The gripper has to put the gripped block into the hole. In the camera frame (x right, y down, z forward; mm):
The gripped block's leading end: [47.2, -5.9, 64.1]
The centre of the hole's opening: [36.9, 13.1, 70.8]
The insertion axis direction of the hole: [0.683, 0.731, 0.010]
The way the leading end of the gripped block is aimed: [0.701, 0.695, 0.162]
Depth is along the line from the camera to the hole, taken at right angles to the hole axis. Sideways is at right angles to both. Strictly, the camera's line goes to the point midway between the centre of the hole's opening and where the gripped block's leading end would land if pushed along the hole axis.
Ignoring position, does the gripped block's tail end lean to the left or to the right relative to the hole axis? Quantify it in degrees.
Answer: Right, 1°
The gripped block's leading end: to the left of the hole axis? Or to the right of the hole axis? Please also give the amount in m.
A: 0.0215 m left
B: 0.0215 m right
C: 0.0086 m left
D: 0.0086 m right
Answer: B
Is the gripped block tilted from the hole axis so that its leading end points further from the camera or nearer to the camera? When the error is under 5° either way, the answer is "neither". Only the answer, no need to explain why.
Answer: Further
